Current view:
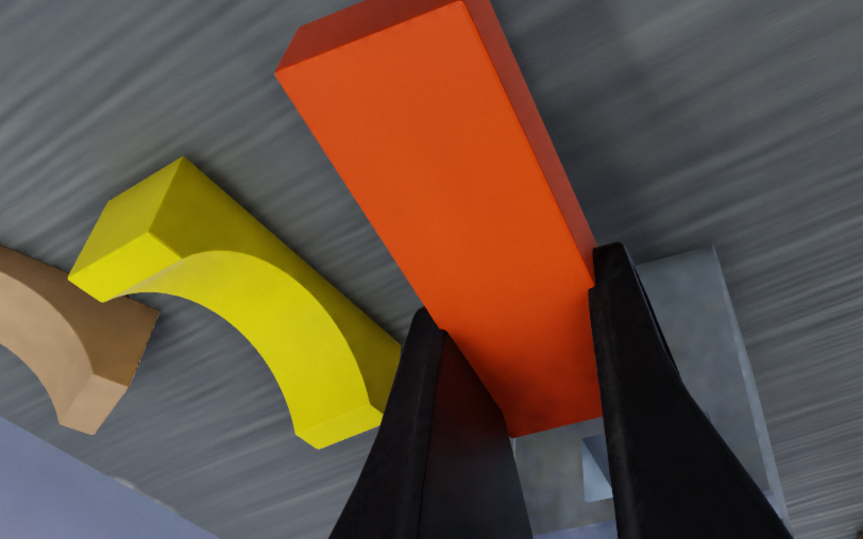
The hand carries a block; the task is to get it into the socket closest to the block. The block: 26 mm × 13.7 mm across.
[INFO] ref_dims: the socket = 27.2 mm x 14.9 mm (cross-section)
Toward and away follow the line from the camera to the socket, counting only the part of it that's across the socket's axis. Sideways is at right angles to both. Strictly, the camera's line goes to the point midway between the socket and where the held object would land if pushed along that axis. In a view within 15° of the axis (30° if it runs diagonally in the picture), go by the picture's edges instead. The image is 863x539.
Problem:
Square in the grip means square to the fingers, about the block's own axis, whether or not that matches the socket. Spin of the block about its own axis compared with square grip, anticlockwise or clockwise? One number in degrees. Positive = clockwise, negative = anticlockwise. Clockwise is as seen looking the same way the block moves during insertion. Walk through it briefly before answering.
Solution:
Across its leading end, its midline runs from (511, 410) to (647, 376)
Square in the fingers, that would run from (511, 409) to (647, 377)
So it's rolled about 1° anticlockwise
Answer: -1
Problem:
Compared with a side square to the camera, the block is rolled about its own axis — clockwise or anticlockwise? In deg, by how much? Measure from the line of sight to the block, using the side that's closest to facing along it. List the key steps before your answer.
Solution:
Across its leading end, its midline runs from (511, 410) to (647, 376)
Square to the camera, that would run from (514, 428) to (640, 359)
So it's rolled about 19° clockwise
Answer: clockwise, 19°
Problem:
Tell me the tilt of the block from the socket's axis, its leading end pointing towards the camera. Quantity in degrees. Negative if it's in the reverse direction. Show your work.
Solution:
Leading end at (577, 394)
50 mm back along its center line: (461, 177)
If it were straight, that would be at (464, 195)
The difference has a component of 18.9 px further from the camera
At about 4.01 px/mm, that's 18.9 / 4.01 = 4.7 mm
Its back end leans asin(4.7 / 50) = 5° that way, so its leading end points nearer to the camera
Answer: 5
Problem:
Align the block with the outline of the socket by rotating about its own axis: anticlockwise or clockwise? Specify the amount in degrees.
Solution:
clockwise, 1°
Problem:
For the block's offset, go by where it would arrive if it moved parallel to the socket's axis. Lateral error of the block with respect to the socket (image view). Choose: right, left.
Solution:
Left
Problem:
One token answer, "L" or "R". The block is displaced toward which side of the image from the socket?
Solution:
L
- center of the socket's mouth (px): (647, 456)
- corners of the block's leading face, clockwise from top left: (512, 383), (643, 348), (650, 406), (510, 440)
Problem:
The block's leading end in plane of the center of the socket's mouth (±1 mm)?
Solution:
no
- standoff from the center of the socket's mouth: 25.4 mm
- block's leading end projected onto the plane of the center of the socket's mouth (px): (617, 464)
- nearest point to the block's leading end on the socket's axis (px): (610, 384)
